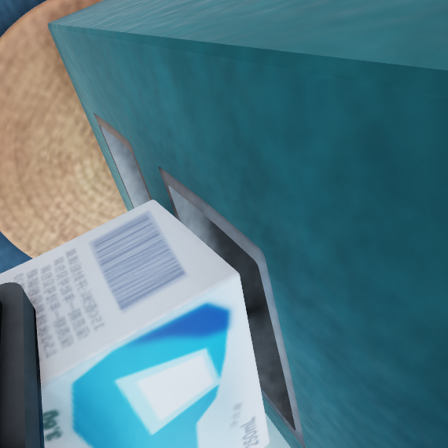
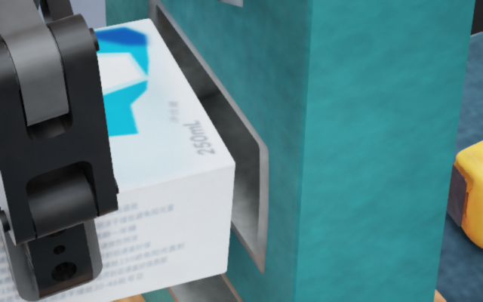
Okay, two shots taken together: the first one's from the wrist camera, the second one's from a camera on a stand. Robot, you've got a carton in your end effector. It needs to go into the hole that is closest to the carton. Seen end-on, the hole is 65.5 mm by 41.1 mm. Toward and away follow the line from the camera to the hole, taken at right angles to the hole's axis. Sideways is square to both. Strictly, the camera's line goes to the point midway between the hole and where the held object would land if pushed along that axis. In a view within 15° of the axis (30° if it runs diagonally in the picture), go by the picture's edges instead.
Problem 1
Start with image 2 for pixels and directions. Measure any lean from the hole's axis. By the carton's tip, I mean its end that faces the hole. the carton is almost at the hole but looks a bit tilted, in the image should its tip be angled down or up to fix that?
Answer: its tip should be angled up.
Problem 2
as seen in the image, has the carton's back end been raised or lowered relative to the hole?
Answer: it's been raised.
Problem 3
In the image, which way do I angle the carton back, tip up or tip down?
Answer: Tip up
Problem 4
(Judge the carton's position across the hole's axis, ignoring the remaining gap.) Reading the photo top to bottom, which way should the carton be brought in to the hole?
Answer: Toward the top
